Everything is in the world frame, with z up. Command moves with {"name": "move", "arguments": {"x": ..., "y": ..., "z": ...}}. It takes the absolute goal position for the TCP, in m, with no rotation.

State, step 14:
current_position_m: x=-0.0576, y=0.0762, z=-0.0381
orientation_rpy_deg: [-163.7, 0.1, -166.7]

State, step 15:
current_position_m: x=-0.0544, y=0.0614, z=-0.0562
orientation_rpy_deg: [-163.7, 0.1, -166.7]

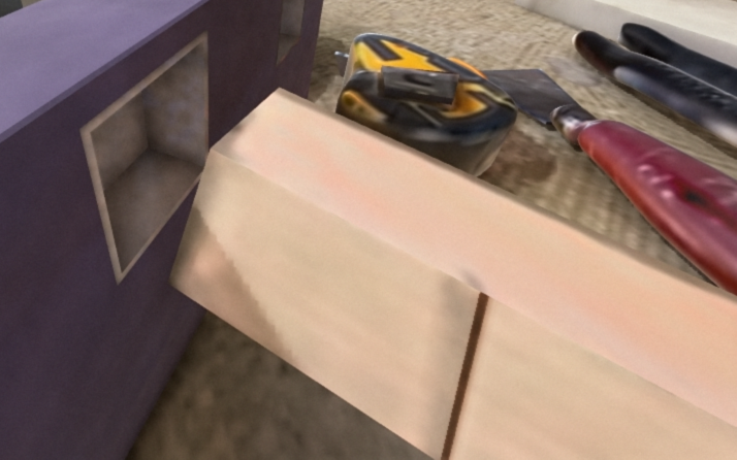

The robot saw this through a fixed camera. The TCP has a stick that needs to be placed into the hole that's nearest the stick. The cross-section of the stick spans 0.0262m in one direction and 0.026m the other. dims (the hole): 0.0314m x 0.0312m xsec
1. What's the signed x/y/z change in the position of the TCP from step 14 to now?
x=0.0032, y=-0.0148, z=-0.0181
